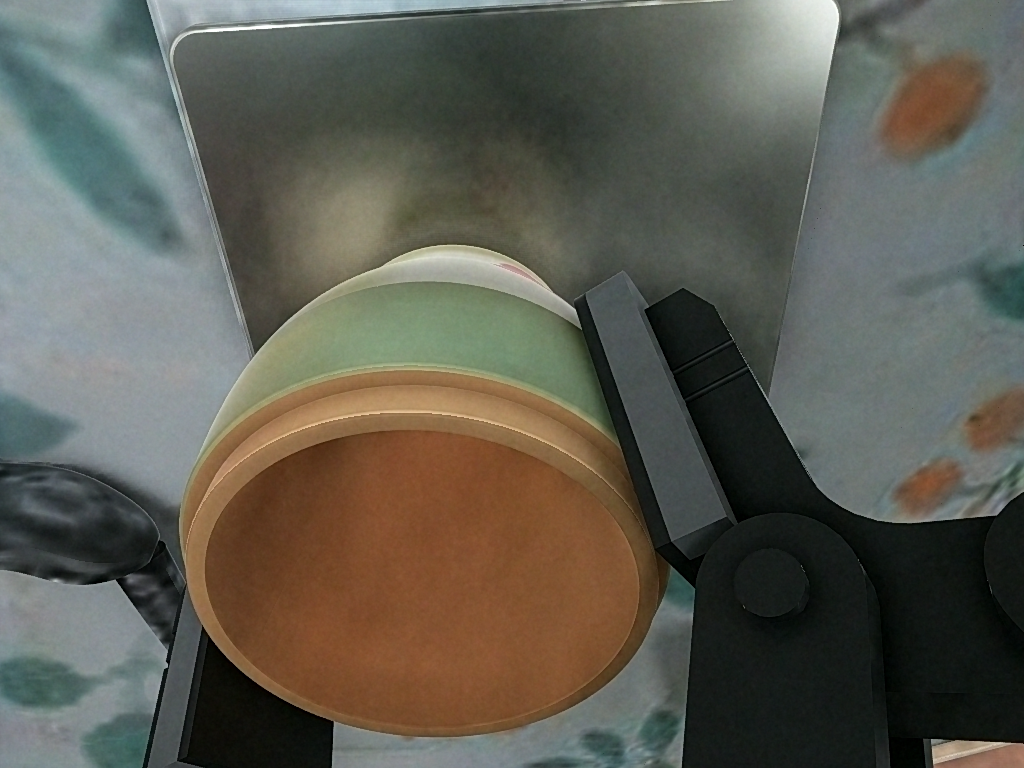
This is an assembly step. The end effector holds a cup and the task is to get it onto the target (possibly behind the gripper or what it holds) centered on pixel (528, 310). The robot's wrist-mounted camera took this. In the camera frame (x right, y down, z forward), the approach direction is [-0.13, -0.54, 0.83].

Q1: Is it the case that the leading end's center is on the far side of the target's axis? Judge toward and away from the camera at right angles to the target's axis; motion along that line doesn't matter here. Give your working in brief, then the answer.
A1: Leading end at (457, 351), target at (528, 310)
Gap along the axis ≈ 5.8 mm
Pushed straight on, it lands at (455, 335)
Its miss has a component of 8.2 px away from the camera
Scale that way ≈ 4.82 px/mm
Offset = 8.2 / 4.82 = 1.7 mm
So: Yes

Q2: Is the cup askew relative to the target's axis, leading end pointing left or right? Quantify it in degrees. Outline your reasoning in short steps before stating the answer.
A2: Leading end at (457, 351)
50 mm back along its center line: (429, 564)
If it were straight, that would be at (487, 566)
The difference has a component of 55.2 px left
At about 8.55 px/mm, that's 55.2 / 8.55 = 6.5 mm
Its tail end leans asin(6.5 / 50) = 7° that way, so its leading end points right
So: Right, 7 degrees

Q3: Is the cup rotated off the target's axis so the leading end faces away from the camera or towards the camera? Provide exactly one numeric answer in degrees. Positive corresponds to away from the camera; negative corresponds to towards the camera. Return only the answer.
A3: 2

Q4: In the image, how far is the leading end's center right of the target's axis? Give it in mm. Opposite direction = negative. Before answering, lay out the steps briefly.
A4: Leading end at (457, 351), target at (528, 310)
Gap along the axis ≈ 5.8 mm
Pushed straight on, it lands at (455, 335)
Its miss has a component of 76.3 px left
Scale that way ≈ 5.48 px/mm
Offset = 76.3 / 5.48 = 13.9 mm
So: -13.9

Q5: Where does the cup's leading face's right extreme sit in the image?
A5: (572, 332)

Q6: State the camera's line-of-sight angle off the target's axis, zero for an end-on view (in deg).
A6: 29 degrees

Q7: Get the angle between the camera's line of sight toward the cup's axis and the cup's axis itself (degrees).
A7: 30 degrees

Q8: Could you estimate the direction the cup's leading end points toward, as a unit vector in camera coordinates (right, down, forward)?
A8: [0.00, -0.54, 0.84]

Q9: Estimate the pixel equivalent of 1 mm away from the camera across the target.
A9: 4.9
